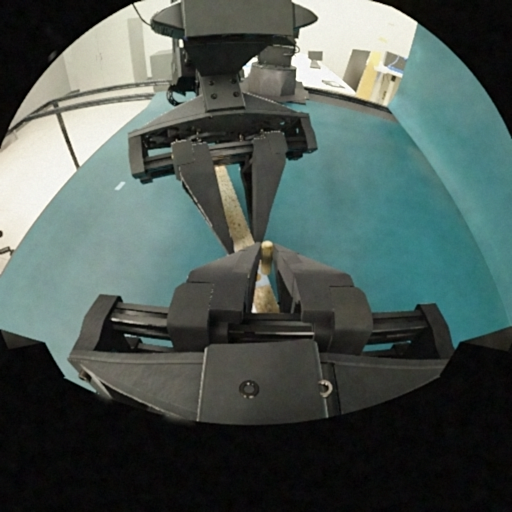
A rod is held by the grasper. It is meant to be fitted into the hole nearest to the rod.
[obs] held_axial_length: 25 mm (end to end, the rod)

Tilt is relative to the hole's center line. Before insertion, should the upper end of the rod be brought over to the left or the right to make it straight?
right
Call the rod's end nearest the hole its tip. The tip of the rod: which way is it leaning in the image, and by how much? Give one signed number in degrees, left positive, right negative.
-4°
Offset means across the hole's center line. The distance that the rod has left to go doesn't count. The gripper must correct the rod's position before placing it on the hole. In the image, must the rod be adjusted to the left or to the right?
To the left
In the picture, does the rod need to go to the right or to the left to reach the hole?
It needs to go to the left.
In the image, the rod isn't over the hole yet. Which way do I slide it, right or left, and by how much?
Left, 6.5 mm
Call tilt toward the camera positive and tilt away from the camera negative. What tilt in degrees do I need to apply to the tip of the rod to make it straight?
-15°
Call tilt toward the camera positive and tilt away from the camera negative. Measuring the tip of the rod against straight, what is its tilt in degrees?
+15°
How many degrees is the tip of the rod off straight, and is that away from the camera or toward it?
15°, toward the camera
